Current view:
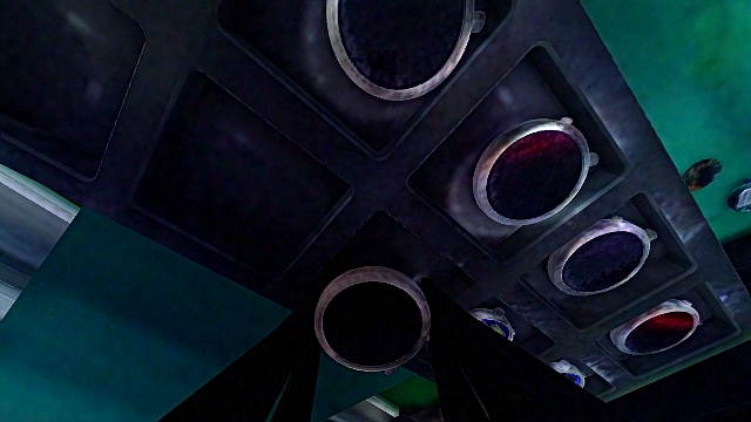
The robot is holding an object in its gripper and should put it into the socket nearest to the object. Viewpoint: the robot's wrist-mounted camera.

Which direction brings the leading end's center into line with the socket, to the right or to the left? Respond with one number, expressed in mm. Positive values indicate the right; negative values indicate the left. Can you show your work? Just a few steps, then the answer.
Leading end at (372, 312), socket at (388, 289)
Gap along the axis ≈ 17.4 mm
Pushed straight in, it lands at (371, 282)
Its miss has a component of 16.2 px to the left
Scale that way ≈ 2.07 px/mm
Offset = 16.2 / 2.07 = 7.8 mm
So: 7.8
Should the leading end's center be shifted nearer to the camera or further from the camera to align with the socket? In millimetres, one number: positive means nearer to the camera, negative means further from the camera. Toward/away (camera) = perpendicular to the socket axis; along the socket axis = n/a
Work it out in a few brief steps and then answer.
Leading end at (372, 312), socket at (388, 289)
Gap along the axis ≈ 17.4 mm
Pushed straight in, it lands at (371, 282)
Its miss has a component of 7.5 px nearer to the camera
Scale that way ≈ 1.55 px/mm
Offset = 7.5 / 1.55 = 4.8 mm
So: -4.8
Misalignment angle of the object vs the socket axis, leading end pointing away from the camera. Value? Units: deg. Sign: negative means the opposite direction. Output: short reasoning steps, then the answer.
Leading end at (372, 312)
10 mm back along its center line: (372, 330)
If it were straight, that would be at (372, 334)
The difference has a component of 3.8 px nearer to the camera
At about 1.76 px/mm, that's 3.8 / 1.76 = 2.2 mm
Its tail end leans asin(2.2 / 10) = 13° that way, so its leading end points further from the camera
So: 13
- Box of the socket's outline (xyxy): [296, 207, 480, 346]
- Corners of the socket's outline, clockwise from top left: (379, 207), (480, 284), (394, 346), (296, 294)
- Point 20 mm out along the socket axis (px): (392, 325)
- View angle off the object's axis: 38°
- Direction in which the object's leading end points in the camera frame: [-0.02, -0.25, 0.97]
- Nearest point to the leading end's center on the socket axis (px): (391, 319)
